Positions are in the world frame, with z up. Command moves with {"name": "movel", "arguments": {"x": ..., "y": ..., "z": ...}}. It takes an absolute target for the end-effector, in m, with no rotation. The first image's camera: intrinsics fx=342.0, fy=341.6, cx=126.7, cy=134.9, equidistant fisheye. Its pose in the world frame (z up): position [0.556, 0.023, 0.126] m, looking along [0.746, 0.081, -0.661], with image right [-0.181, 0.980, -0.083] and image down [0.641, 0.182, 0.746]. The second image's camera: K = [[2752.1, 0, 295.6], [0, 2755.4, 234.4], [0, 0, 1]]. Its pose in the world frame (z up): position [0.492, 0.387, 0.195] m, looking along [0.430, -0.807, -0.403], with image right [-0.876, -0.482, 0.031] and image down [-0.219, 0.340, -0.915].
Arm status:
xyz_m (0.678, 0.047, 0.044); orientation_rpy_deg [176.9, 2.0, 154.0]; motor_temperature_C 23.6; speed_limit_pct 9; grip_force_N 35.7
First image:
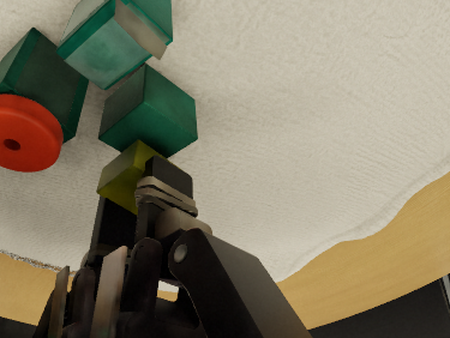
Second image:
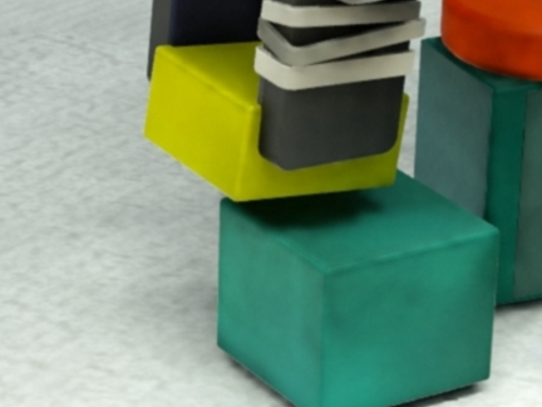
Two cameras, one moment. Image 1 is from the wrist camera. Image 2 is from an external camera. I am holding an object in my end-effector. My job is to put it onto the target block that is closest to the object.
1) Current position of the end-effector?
(0.678, 0.047, 0.044)

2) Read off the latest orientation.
[176.9, 2.0, 154.0]

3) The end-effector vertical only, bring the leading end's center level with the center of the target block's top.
{"name": "movel", "arguments": {"x": 0.678, "y": 0.047, "z": 0.038}}
